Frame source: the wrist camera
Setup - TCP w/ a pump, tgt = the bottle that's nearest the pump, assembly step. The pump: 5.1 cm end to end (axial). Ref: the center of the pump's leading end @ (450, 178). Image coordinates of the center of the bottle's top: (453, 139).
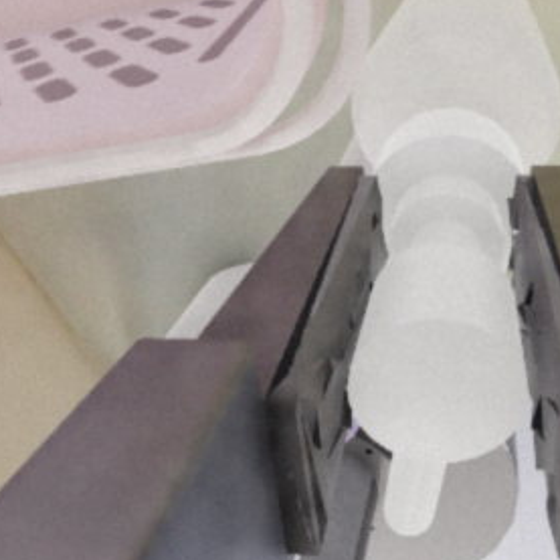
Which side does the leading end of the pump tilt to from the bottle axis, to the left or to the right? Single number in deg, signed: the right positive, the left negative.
-1

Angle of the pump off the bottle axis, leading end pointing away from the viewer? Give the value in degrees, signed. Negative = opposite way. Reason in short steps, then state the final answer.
Leading end at (450, 178)
50 mm back along its center line: (432, 406)
If it were straight, that would be at (423, 435)
The difference has a component of 28.8 px toward the viewer
At about 7.67 px/mm, that's 28.8 / 7.67 = 3.8 mm
Its back end leans asin(3.8 / 50) = 4° that way, so its leading end points away from the viewer
=> +4
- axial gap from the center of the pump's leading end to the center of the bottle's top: 15.5 mm
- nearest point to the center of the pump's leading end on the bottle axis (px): (450, 175)
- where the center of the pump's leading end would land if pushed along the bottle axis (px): (454, 141)
